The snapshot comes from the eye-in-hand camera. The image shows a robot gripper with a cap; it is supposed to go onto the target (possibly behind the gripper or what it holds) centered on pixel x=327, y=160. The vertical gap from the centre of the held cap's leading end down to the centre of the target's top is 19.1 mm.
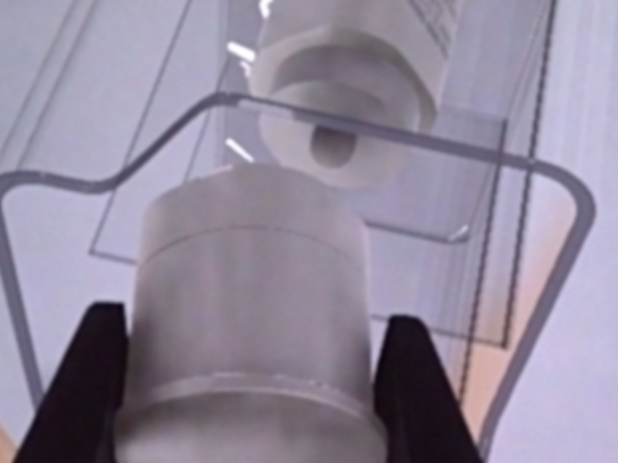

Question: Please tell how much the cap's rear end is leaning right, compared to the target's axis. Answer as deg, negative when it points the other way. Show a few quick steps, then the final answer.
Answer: Leading end at (254, 236)
20 mm back along its center line: (249, 401)
If it were straight, that would be at (206, 397)
The difference has a component of 42.7 px right
At about 10.25 px/mm, that's 42.7 / 10.25 = 4.2 mm
Its rear end leans asin(4.2 / 20) = 12° that way, so its leading end points left
Answer: 12
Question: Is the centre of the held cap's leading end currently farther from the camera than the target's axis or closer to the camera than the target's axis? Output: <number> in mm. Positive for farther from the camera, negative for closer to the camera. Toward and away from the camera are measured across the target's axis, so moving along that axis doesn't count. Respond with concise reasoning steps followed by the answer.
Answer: Leading end at (254, 236), target at (327, 160)
Gap along the axis ≈ 19.1 mm
Pushed straight on, it lands at (294, 105)
Its miss has a component of 43.1 px closer to the camera
Scale that way ≈ 5.54 px/mm
Offset = 43.1 / 5.54 = 7.8 mm
Answer: -7.8
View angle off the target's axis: 51 degrees
